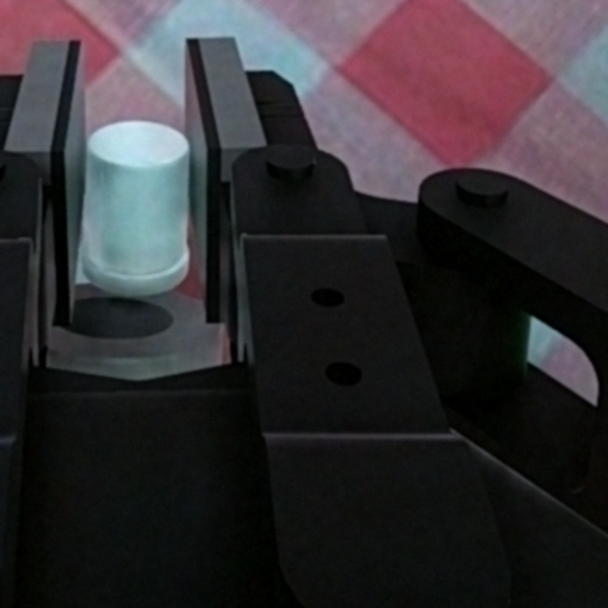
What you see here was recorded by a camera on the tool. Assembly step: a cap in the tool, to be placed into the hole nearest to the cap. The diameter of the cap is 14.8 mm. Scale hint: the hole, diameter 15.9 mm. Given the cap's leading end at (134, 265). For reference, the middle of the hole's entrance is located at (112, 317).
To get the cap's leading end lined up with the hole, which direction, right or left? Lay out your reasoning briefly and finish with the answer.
Leading end at (134, 265), hole at (112, 317)
Gap along the axis ≈ 4.0 mm
Pushed straight in, it lands at (133, 294)
Its miss has a component of 19.3 px right
Scale that way ≈ 7.44 px/mm
Offset = 19.3 / 7.44 = 2.6 mm
So: left
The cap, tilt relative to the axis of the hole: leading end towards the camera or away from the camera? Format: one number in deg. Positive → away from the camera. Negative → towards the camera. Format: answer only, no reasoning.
16
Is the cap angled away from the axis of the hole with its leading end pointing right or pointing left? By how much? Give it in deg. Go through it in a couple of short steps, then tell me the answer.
Leading end at (134, 265)
10 mm back along its center line: (136, 201)
If it were straight, that would be at (137, 194)
The difference has a component of 1.1 px left
At about 7.3 px/mm, that's 1.1 / 7.3 = 0.2 mm
Its tail end leans asin(0.2 / 10) = 1° that way, so its leading end points right
So: 1° right
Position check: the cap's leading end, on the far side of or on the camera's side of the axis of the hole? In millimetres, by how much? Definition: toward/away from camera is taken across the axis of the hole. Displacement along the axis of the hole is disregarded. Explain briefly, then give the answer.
Leading end at (134, 265), hole at (112, 317)
Gap along the axis ≈ 4.0 mm
Pushed straight in, it lands at (133, 294)
Its miss has a component of 23.6 px away from the camera
Scale that way ≈ 2.48 px/mm
Offset = 23.6 / 2.48 = 9.5 mm
So: 9.5 mm to the far side
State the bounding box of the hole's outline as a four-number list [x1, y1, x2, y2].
[51, 296, 173, 339]
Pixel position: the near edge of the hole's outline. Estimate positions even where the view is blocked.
(111, 339)
